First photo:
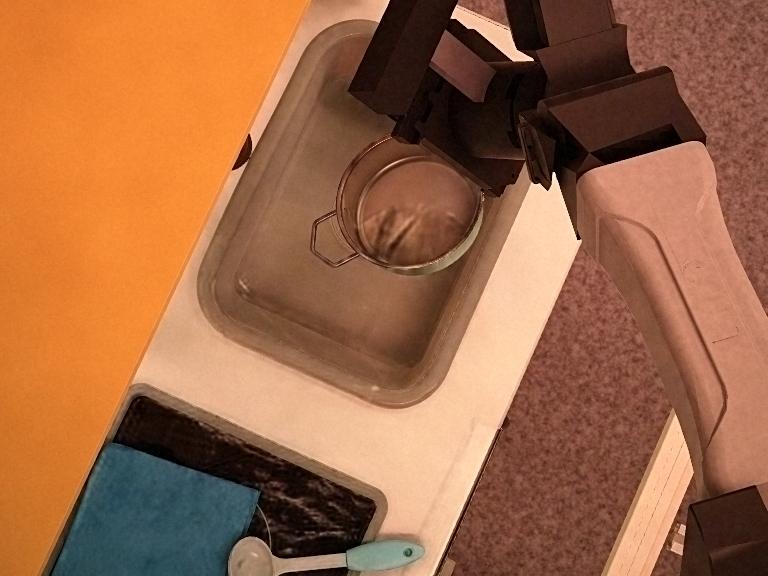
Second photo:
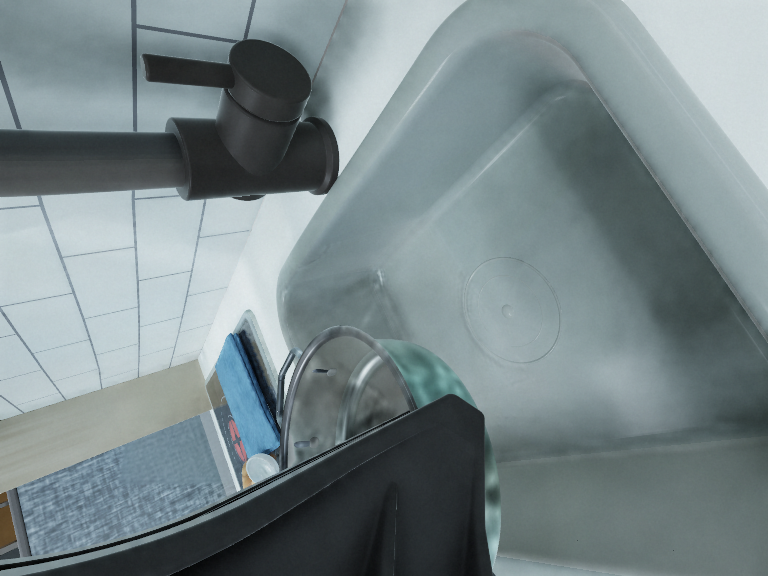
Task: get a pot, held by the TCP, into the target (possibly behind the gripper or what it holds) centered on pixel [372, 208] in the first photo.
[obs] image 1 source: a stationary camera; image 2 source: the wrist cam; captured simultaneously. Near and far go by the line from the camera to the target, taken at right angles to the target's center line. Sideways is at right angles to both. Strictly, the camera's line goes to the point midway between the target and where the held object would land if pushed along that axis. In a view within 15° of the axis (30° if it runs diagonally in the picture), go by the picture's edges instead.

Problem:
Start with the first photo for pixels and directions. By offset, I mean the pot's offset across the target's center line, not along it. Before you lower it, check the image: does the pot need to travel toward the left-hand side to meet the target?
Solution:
Yes

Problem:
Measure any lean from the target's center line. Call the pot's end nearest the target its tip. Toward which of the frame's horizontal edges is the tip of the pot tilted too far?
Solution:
Toward the bottom edge

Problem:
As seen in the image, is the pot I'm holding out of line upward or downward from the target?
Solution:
downward

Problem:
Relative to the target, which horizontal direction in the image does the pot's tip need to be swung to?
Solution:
Left

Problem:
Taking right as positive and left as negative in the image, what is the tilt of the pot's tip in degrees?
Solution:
14.9°
